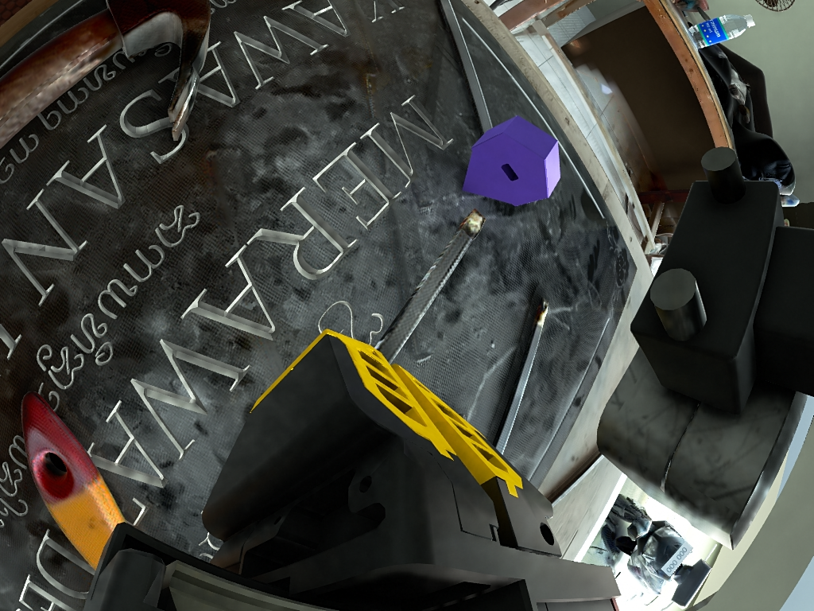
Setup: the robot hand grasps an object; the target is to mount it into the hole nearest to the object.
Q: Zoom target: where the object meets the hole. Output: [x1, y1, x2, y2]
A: [400, 130, 580, 310]
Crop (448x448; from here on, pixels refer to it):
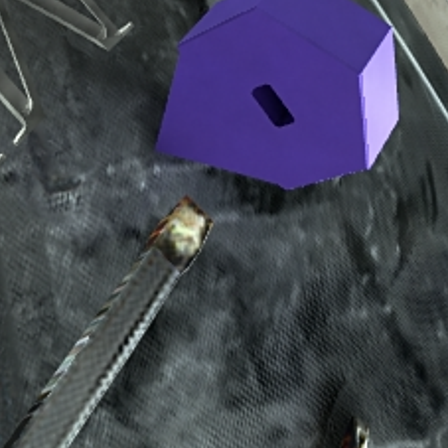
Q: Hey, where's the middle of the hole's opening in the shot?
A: [272, 105]
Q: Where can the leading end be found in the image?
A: [199, 208]
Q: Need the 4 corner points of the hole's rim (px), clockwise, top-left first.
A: [248, 90], [268, 82], [296, 121], [276, 128]
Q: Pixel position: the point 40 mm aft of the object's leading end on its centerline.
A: [58, 415]
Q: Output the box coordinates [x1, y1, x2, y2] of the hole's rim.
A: [248, 82, 296, 128]
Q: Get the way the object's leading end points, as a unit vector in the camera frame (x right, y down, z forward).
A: [0.56, -0.81, 0.19]
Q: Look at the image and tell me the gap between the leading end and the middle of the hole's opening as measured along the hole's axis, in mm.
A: 33 mm
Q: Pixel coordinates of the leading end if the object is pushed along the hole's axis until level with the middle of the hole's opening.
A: [285, 93]
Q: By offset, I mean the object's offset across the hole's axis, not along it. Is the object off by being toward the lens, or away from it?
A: Toward the lens, 5 mm.
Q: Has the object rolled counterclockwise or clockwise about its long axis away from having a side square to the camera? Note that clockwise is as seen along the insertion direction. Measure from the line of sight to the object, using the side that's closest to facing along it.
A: Clockwise
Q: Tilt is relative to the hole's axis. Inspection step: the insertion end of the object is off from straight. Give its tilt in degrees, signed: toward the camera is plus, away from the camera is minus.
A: 8°
